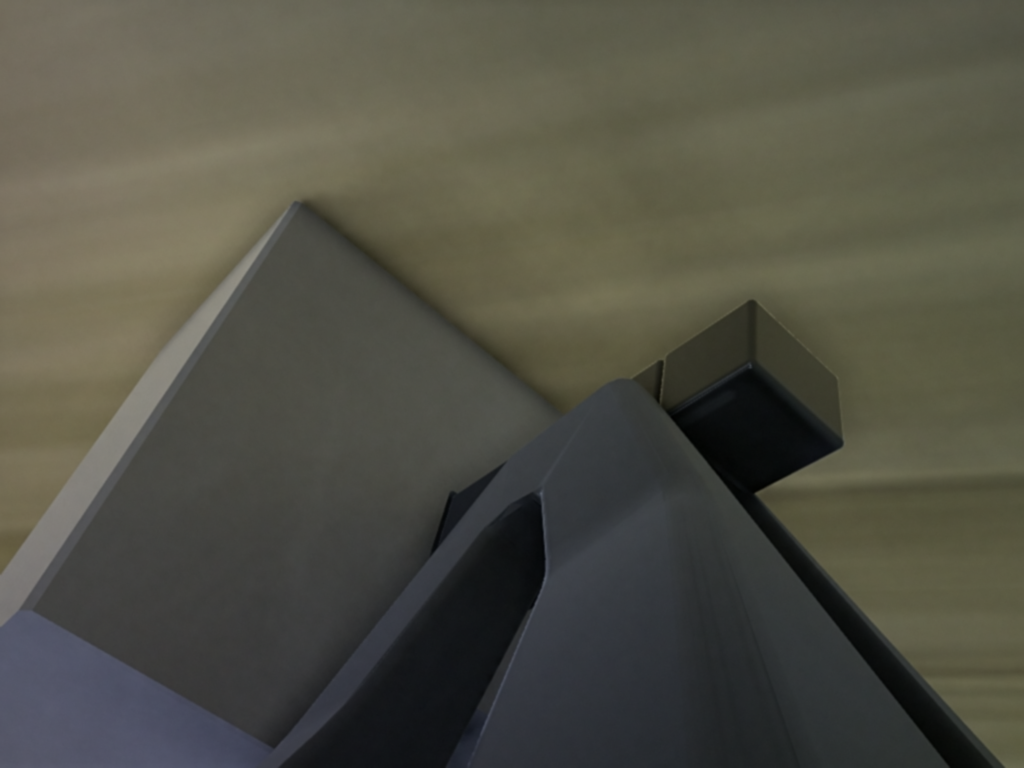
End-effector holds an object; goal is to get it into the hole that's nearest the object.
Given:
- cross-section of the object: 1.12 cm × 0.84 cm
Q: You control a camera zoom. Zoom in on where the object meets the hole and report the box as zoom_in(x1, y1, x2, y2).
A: zoom_in(240, 198, 810, 768)
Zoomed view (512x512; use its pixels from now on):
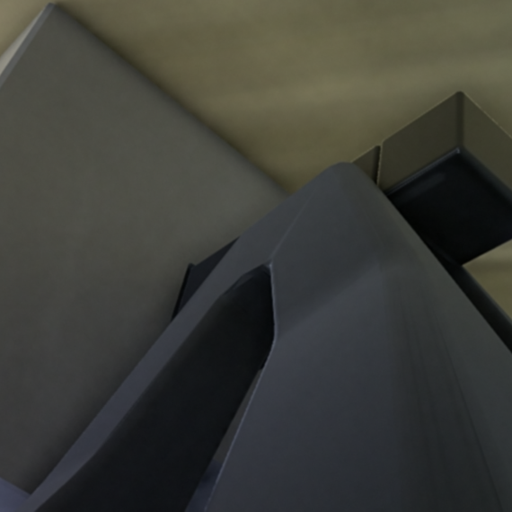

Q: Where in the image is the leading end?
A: (219, 321)

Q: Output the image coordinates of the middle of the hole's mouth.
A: (219, 320)

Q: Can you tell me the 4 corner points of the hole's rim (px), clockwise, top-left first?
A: (189, 261), (265, 317), (251, 382), (169, 324)

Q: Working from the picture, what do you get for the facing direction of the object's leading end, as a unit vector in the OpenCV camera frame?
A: [-0.65, 0.48, 0.59]

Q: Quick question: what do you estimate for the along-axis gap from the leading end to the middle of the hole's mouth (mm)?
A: 2.3

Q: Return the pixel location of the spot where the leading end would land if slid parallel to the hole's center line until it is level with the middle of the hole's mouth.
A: (206, 329)

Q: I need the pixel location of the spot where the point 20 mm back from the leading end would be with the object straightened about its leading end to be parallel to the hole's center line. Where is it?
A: (347, 246)

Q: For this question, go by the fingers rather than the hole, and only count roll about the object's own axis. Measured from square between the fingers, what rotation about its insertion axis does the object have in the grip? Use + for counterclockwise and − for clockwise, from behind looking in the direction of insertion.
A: 5°

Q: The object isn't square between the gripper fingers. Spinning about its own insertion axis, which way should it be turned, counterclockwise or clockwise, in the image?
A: clockwise

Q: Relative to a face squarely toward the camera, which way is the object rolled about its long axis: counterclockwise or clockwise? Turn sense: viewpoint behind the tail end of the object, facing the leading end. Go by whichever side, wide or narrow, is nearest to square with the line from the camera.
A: counterclockwise

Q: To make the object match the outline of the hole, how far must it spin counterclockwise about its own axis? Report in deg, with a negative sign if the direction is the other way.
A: 0

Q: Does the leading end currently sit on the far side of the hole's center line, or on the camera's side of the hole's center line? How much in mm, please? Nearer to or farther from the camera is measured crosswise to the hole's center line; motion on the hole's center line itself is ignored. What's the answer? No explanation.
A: 2.7 mm to the camera's side

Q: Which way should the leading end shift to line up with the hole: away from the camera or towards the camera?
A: away
